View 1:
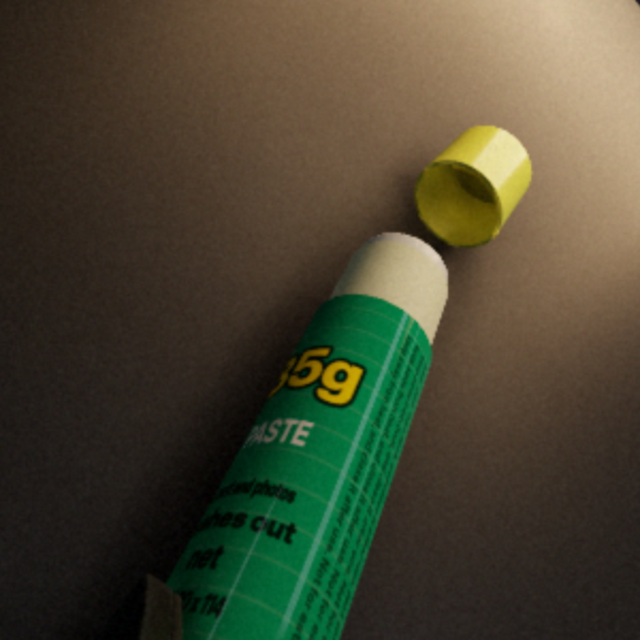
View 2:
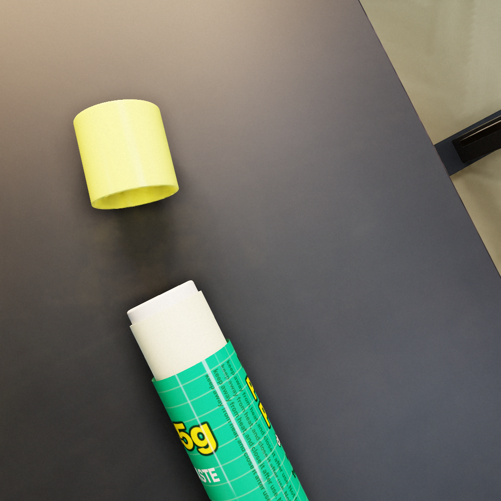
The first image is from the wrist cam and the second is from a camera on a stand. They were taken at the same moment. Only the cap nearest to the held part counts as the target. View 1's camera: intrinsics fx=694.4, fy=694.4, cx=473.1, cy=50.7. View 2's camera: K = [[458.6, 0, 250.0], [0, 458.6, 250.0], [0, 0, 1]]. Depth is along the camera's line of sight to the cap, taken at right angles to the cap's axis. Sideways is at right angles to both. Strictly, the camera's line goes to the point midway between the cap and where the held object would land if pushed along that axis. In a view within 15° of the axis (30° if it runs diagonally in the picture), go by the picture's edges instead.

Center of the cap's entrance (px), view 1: (456, 205)
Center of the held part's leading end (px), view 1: (403, 268)
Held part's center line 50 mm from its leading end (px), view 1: (327, 441)
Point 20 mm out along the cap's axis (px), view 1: (428, 238)
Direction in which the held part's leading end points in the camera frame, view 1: [0.22, -0.43, 0.88]
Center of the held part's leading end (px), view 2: (159, 295)
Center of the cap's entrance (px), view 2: (136, 197)
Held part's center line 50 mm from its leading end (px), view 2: (223, 425)
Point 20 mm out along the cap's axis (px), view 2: (149, 253)
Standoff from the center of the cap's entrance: 34.9 mm
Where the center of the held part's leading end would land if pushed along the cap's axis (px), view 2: (136, 197)
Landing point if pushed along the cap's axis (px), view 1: (456, 206)
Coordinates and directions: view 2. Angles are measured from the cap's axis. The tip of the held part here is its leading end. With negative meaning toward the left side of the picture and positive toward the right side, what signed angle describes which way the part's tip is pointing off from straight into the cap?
-13°
